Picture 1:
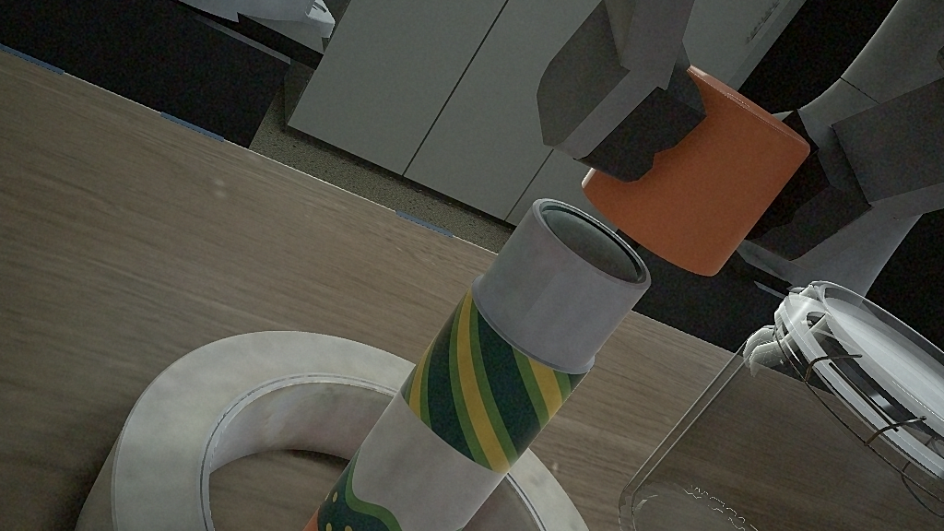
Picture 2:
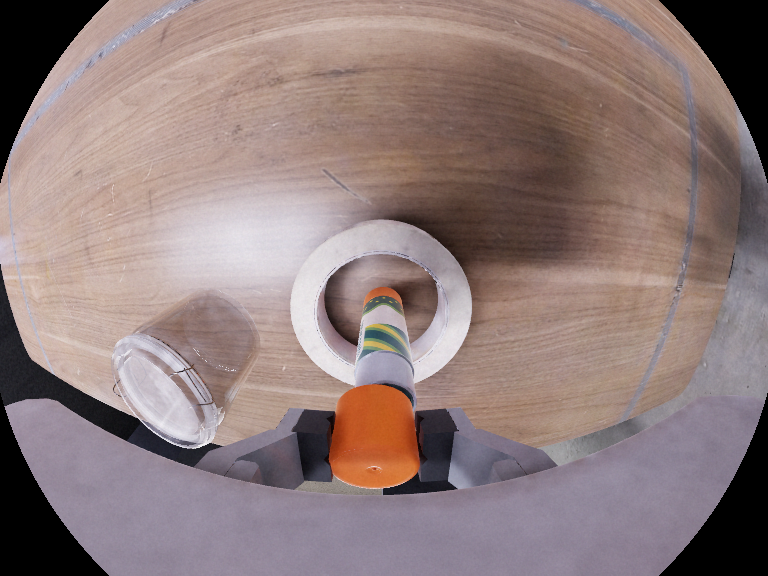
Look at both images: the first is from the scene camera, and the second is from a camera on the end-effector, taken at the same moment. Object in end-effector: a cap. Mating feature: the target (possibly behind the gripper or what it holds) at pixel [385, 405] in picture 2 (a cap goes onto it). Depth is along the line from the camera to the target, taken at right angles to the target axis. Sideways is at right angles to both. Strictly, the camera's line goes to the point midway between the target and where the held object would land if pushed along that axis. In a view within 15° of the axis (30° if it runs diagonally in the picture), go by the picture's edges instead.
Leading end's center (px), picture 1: (649, 225)
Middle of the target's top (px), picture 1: (593, 240)
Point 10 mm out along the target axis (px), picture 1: (627, 194)
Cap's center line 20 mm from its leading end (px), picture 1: (723, 123)
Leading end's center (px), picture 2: (374, 411)
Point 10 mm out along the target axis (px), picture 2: (385, 424)
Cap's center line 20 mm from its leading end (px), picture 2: (374, 459)
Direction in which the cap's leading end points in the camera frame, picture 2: [-0.02, -0.37, 0.93]
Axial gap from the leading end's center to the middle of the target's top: 8 mm
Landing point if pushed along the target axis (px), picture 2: (374, 396)
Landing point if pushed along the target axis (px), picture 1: (620, 263)

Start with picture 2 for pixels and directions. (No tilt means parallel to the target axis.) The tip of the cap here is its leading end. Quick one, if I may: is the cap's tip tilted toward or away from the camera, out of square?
Toward

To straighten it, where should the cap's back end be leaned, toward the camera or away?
It should be leaned toward the camera.

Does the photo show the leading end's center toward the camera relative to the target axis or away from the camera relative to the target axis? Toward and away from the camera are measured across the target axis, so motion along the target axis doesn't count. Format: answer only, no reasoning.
Toward

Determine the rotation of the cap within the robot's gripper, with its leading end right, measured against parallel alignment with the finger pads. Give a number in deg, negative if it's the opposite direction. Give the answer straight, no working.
0.2
